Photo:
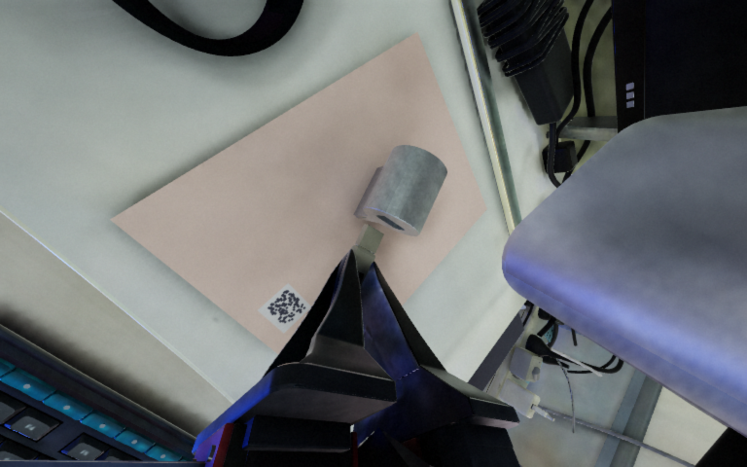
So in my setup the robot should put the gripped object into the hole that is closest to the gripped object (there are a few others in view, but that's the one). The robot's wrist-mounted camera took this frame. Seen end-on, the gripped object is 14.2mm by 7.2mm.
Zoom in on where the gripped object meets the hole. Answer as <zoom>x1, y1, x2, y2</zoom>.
<zoom>330, 170, 430, 270</zoom>
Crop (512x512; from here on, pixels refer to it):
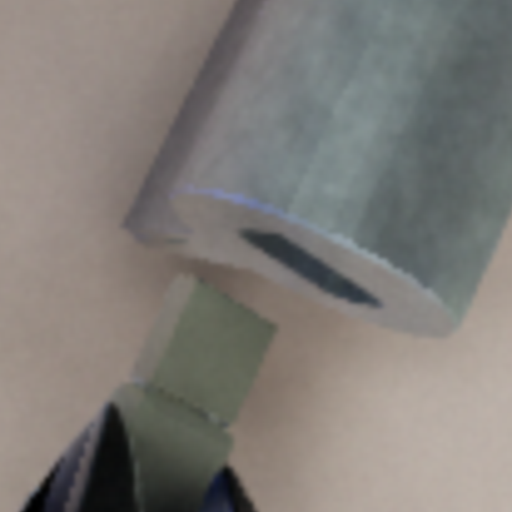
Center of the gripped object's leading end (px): [228, 300]
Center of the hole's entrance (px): [310, 268]
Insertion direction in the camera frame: [0.43, -0.89, 0.13]
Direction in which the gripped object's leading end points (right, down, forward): [0.41, -0.90, 0.14]
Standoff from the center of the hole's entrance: 7 mm
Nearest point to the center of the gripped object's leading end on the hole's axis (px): [283, 326]
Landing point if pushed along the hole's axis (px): [256, 242]
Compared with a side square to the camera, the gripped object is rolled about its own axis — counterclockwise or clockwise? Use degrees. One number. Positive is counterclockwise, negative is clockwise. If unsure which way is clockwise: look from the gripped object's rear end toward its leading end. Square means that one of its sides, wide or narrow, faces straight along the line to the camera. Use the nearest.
-33
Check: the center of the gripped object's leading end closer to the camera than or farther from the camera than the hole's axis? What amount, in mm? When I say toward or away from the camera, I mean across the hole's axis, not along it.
Can't tell exactly from this view: somewhere between 3 mm closer and 8 mm farther. A closer look or another angle would help.
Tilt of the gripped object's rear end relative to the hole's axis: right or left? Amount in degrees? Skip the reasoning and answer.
1° right
